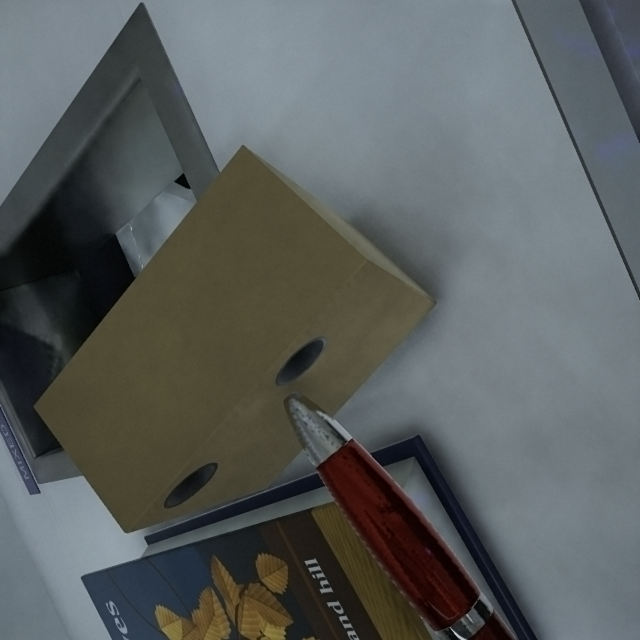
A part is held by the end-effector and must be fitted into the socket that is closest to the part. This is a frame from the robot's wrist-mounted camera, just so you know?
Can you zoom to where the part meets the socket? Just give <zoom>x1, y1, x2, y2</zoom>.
<zoom>160, 300, 420, 560</zoom>
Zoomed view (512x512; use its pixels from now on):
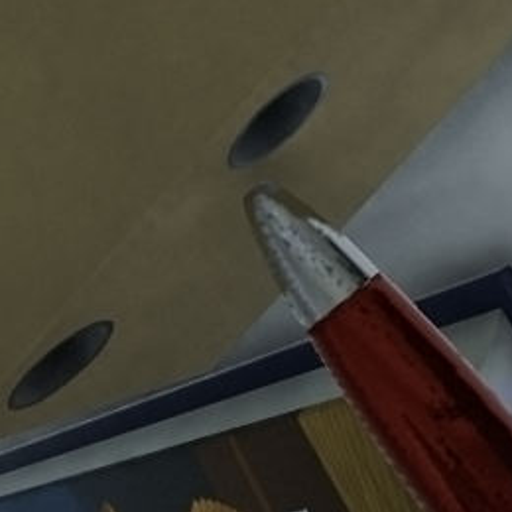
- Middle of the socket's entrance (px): (279, 121)
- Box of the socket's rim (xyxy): [234, 78, 322, 162]
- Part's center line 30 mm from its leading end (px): (435, 419)
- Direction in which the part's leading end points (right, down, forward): [-0.62, -0.76, 0.19]
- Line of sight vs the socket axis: 72°
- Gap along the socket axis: 4 mm
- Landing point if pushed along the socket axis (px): (232, 164)
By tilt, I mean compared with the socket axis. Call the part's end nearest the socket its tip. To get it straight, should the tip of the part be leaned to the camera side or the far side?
Lean it 9° to the far side.
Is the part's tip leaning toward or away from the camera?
It's leaning toward the camera.
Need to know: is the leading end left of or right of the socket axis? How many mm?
Left, 7 mm
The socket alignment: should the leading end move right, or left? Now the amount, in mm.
Right, 7 mm
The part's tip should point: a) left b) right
a
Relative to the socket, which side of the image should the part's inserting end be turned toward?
Left
